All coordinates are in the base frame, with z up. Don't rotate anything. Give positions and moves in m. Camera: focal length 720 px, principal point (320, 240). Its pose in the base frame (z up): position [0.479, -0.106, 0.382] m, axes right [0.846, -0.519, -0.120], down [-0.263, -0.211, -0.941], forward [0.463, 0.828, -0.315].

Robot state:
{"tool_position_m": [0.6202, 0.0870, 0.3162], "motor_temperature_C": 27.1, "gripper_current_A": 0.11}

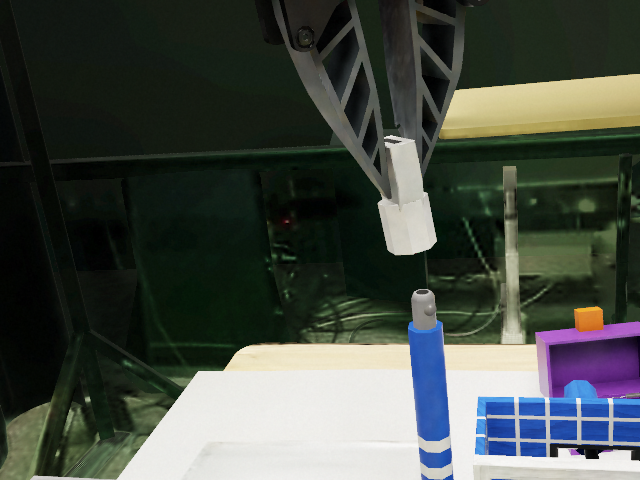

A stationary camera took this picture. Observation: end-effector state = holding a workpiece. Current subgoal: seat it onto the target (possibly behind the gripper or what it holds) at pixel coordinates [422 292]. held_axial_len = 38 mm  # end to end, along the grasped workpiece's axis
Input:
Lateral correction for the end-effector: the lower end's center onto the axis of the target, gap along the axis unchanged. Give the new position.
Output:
[0.6218, 0.0855, 0.3162]
